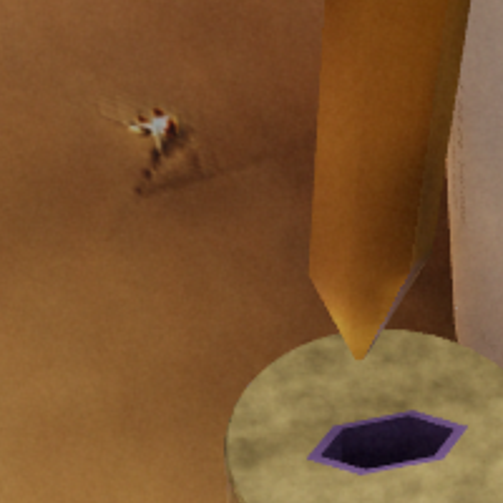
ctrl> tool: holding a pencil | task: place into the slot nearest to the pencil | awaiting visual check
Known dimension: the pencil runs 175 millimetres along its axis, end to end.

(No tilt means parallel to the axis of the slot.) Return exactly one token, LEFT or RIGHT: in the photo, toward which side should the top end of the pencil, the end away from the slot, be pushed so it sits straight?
LEFT

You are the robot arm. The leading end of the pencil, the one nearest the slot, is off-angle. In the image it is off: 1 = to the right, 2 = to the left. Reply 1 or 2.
2

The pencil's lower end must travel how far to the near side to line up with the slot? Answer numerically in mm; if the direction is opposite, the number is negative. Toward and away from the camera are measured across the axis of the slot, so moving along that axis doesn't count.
2

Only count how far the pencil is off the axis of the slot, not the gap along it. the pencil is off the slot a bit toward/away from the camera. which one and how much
away, 2 mm

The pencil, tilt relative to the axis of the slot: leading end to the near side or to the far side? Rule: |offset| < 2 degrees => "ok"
Far side

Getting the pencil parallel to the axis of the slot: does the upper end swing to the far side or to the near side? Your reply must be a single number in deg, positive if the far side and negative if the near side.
8
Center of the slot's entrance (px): (387, 442)
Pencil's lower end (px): (360, 359)
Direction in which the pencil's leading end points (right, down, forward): [-0.07, 0.53, 0.84]
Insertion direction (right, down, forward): [-0.04, 0.64, 0.77]

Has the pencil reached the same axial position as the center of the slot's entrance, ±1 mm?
No
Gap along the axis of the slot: 10 mm
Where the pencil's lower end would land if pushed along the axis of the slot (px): (357, 424)
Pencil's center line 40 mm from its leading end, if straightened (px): (372, 28)
